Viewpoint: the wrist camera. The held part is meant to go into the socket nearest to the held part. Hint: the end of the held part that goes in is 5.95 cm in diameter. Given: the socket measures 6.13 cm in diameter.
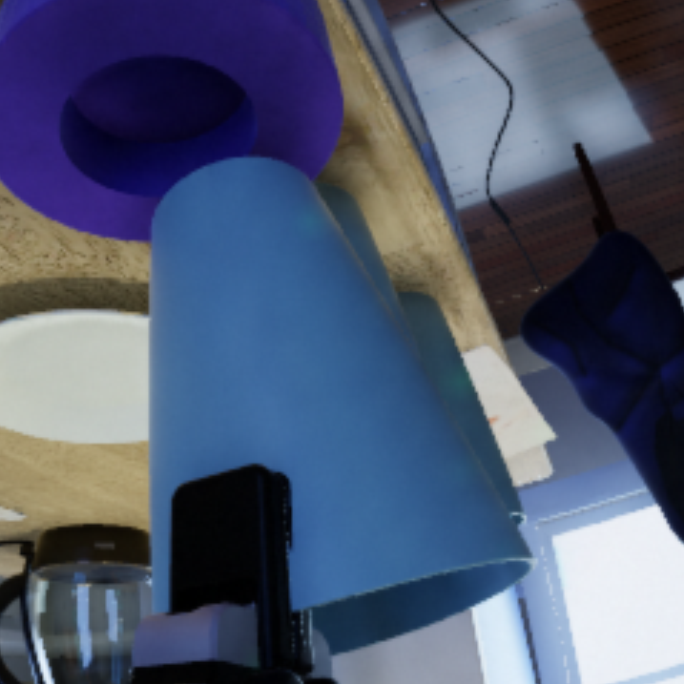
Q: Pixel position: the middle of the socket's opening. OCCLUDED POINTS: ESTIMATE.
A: (158, 133)
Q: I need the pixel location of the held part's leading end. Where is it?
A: (235, 216)
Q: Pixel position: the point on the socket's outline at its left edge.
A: (60, 139)
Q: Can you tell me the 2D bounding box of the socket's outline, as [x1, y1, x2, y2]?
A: [59, 55, 257, 196]
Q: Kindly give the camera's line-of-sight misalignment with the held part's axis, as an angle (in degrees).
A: 48
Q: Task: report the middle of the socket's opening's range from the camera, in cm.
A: 22.1 cm
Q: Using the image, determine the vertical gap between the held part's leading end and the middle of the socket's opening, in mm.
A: 19.8
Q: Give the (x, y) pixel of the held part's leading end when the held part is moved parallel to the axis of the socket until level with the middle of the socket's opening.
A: (231, 169)
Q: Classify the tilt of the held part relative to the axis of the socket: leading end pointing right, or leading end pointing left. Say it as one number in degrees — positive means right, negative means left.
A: -7
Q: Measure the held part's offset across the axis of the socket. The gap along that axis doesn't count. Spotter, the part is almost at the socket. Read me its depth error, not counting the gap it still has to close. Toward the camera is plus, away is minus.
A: -18.6 mm
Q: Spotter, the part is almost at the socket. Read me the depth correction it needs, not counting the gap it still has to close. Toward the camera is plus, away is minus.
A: +18.6 mm
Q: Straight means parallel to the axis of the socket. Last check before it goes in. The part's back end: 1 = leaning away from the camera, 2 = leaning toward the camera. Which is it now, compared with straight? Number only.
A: 2
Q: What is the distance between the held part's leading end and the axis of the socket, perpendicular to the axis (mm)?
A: 29.3
